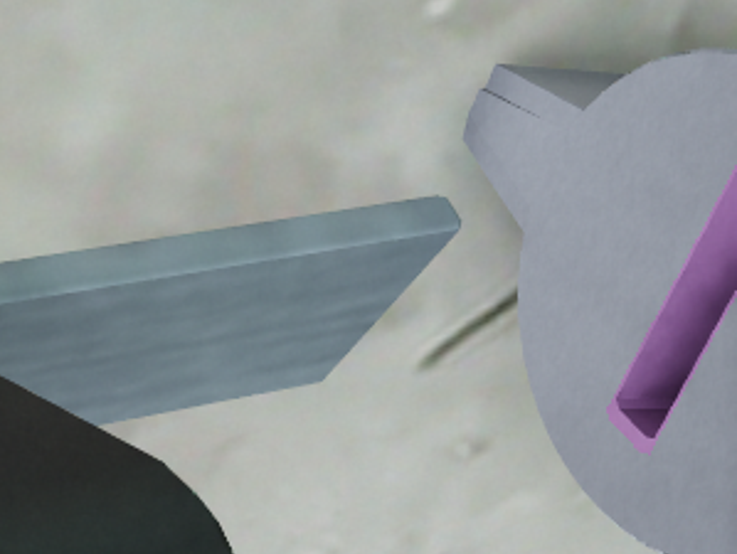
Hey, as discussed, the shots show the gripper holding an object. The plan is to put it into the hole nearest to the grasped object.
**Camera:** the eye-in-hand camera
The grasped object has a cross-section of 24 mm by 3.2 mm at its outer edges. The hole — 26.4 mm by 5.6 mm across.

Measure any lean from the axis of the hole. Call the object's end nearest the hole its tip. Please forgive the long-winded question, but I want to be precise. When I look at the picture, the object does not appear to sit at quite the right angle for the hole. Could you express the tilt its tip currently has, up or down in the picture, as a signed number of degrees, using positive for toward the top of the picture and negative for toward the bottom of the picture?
+9.1°
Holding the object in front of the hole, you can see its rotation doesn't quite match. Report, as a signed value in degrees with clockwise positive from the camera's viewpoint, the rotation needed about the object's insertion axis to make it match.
-21.2 degrees
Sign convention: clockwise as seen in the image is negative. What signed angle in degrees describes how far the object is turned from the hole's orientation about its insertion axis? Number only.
-21.2
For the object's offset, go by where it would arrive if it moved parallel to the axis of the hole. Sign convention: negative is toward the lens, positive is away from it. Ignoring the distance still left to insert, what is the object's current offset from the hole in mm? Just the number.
-2.6
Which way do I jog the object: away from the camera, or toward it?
away
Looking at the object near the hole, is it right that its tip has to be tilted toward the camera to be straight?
Yes
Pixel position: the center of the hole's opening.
[695, 305]
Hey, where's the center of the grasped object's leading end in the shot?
[382, 292]
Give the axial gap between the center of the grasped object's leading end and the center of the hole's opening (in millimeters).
35.3 mm
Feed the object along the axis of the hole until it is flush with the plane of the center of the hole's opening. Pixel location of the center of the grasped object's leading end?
[718, 300]
